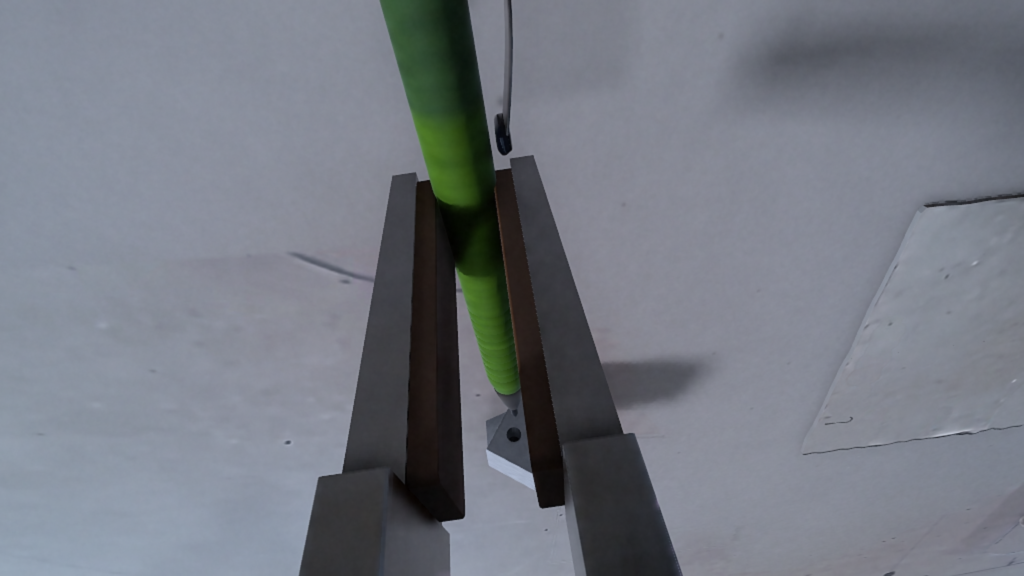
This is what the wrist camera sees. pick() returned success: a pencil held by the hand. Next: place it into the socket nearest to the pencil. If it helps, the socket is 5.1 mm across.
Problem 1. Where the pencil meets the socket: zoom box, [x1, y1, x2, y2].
[470, 360, 590, 480]
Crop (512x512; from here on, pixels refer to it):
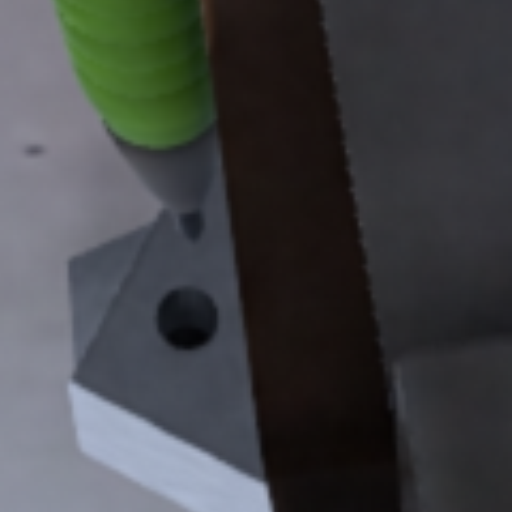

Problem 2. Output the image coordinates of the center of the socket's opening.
(187, 318)

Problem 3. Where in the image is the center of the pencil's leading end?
(194, 241)

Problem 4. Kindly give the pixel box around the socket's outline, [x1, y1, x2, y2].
[155, 287, 218, 349]

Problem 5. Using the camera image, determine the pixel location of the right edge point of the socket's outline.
(218, 317)

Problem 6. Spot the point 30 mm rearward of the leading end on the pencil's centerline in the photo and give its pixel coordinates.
(151, 28)

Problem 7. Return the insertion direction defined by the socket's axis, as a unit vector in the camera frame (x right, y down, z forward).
[0.01, 0.56, 0.83]

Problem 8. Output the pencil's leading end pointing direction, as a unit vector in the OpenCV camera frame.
[0.09, 0.62, 0.78]

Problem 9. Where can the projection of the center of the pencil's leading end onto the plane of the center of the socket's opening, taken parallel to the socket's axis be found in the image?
(195, 348)

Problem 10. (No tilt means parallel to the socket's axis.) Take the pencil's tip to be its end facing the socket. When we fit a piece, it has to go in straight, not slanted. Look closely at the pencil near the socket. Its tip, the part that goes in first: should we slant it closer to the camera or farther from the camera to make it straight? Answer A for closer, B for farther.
B

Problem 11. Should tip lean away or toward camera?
away

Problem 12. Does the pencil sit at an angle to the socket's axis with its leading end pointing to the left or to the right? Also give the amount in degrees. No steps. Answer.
Right, 4.7°

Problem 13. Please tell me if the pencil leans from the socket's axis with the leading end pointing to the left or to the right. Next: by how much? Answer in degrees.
Right, 4.7°

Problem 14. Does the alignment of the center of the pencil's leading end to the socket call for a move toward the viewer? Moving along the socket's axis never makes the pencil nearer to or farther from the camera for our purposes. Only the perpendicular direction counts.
No
